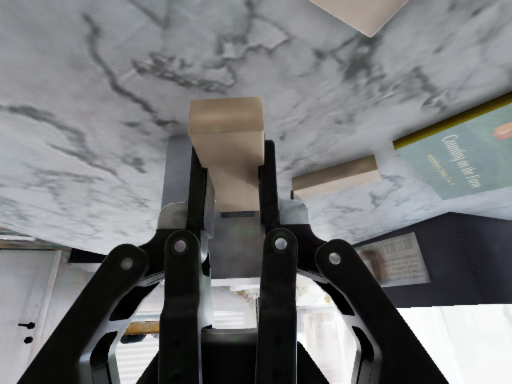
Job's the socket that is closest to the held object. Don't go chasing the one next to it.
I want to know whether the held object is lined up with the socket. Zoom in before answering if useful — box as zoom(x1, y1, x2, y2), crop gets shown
zoom(140, 100, 330, 290)
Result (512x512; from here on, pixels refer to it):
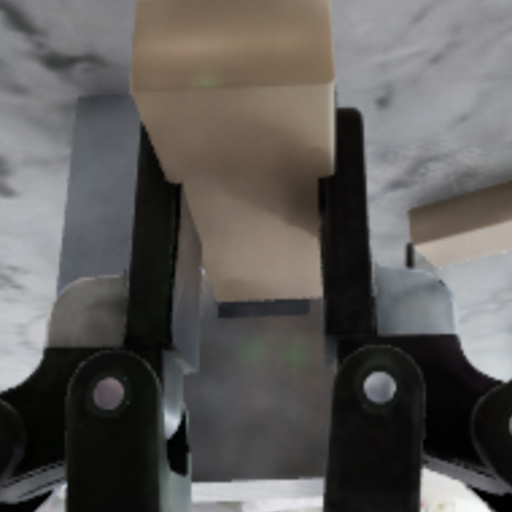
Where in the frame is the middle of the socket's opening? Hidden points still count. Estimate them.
(252, 284)
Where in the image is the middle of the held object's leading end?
(274, 269)
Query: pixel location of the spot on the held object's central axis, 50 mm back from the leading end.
(251, 145)
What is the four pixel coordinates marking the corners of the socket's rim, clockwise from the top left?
(196, 256), (307, 251), (309, 314), (195, 319)
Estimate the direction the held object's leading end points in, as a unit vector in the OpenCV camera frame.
[0.02, 0.41, 0.91]
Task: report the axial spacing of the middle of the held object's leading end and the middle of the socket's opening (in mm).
14 mm
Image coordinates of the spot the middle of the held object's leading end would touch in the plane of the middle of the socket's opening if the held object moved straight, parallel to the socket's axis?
(278, 292)
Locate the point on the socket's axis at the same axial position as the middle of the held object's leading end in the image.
(245, 261)
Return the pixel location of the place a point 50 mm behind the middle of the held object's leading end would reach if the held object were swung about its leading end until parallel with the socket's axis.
(249, 146)
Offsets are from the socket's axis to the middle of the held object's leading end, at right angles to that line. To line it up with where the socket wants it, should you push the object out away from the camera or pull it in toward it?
Push out
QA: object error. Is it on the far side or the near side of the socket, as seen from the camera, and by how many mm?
Near side, 3 mm
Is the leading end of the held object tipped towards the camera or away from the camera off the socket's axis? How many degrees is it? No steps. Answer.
0°
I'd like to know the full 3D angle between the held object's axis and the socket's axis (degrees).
0°
